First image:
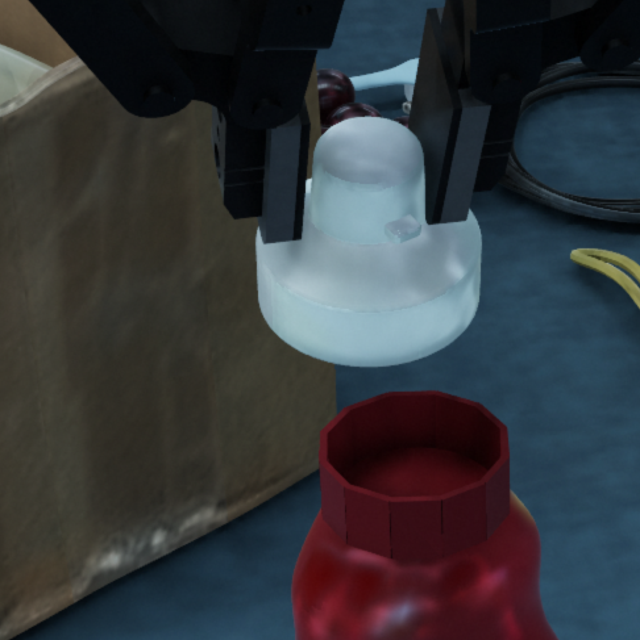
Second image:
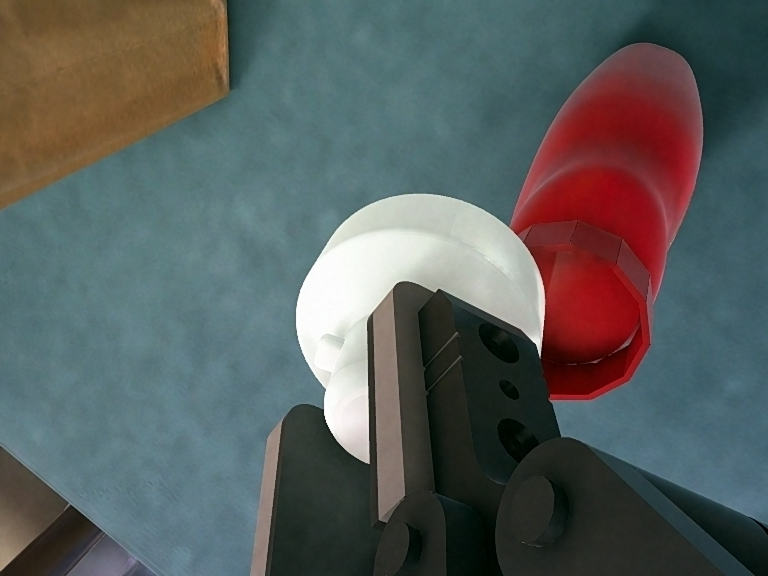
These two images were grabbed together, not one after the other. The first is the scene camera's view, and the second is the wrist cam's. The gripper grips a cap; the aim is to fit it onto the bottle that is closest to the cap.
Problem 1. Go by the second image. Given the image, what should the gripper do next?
Tilt the cap's back end 8° left and 2° to the near side, pivoting on its leading end. Shift the cap 24.4 mm right and 4.3 mm to the far side. Then guide it straight on.
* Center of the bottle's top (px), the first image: (413, 443)
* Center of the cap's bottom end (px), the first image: (368, 294)
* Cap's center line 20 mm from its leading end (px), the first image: (368, 212)
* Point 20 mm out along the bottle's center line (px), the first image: (411, 355)
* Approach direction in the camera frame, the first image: [0.02, 0.82, 0.58]
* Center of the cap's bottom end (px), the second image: (428, 297)
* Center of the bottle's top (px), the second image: (556, 326)
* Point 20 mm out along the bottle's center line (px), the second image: (540, 378)
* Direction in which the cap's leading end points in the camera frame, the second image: [0.23, -0.51, 0.83]
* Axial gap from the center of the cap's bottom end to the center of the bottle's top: 18.2 mm
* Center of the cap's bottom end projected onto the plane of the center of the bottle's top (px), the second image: (454, 258)
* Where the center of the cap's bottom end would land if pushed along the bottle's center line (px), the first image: (371, 373)
